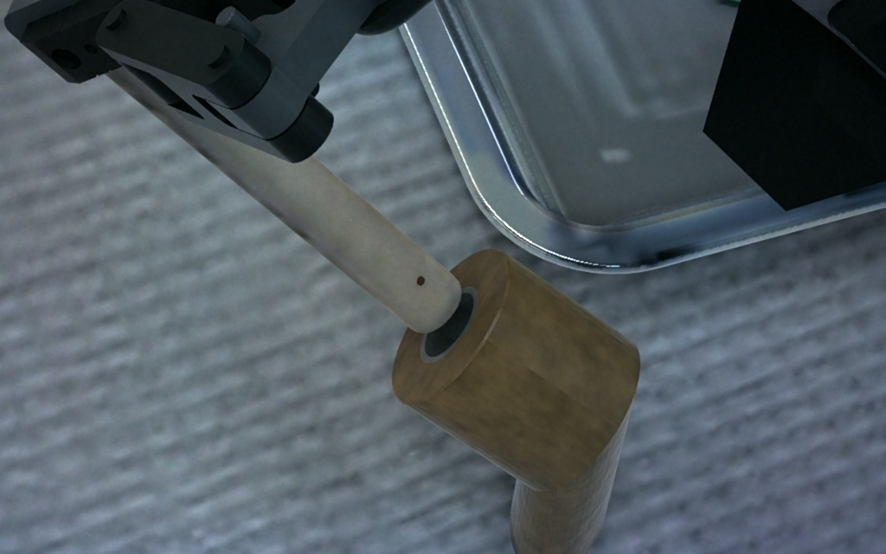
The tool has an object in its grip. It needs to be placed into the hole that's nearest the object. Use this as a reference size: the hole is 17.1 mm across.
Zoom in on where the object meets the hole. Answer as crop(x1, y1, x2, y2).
crop(240, 170, 520, 450)
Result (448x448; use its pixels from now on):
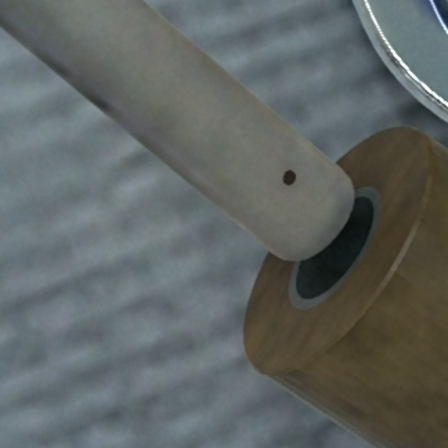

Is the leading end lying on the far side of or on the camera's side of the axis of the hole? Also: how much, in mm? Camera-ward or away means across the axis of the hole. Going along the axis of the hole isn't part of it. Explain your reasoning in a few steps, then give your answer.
Leading end at [321, 223], hole at [334, 247]
Gap along the axis ≈ 3.2 mm
Pushed straight in, it lands at [338, 234]
Its miss has a component of 4.8 px away from the camera
Scale that way ≈ 2.77 px/mm
Offset = 4.8 / 2.77 = 1.7 mm
Answer: Far side, 1.7 mm

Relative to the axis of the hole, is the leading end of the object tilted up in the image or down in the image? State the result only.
Down

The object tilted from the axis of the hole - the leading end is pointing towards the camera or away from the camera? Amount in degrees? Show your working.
If it were straight, the object would be seen about 67° from end-on
It's seen about 60° from end-on
Its back end leans 67 - 60 = 7° towards the camera, so its leading end points away from the camera
Answer: Away, 7°
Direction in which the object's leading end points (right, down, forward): [0.66, 0.56, 0.49]
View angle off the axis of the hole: 67°
